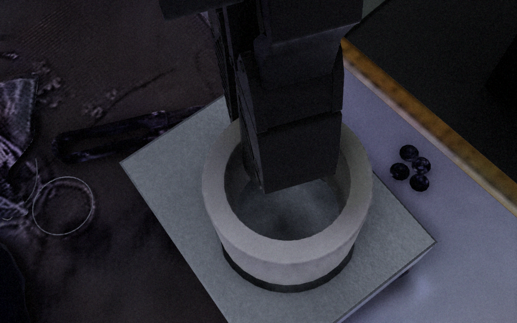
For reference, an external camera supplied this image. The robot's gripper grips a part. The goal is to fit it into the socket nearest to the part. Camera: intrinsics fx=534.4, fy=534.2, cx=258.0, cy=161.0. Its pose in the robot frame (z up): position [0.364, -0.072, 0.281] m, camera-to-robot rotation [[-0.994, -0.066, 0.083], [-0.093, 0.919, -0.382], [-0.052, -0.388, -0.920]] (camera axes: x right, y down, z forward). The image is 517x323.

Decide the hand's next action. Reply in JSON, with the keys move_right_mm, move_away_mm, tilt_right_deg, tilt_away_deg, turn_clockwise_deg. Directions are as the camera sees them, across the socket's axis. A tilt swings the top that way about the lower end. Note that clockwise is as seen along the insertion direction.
{"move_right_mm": 0.1, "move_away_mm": -0.2, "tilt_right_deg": 0, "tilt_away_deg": 1, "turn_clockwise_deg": 0}
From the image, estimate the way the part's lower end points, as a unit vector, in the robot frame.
[0.00, -0.01, -1.00]
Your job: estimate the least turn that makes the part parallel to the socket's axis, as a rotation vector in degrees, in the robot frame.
[1, 0, 0]
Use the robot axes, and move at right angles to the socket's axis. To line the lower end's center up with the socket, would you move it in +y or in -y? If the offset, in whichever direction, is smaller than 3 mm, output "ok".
ok
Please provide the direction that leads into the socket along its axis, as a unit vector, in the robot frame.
[0.00, 0.00, -1.00]
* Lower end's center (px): [287, 213]
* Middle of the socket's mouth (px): [287, 218]
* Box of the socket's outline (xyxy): [214, 151, 361, 293]
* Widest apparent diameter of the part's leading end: 142 px
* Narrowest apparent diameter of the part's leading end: 136 px
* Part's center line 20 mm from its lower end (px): [287, 199]
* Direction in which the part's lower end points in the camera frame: [0.05, 0.38, 0.92]
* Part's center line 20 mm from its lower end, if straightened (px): [287, 199]
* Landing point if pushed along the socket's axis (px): [287, 218]
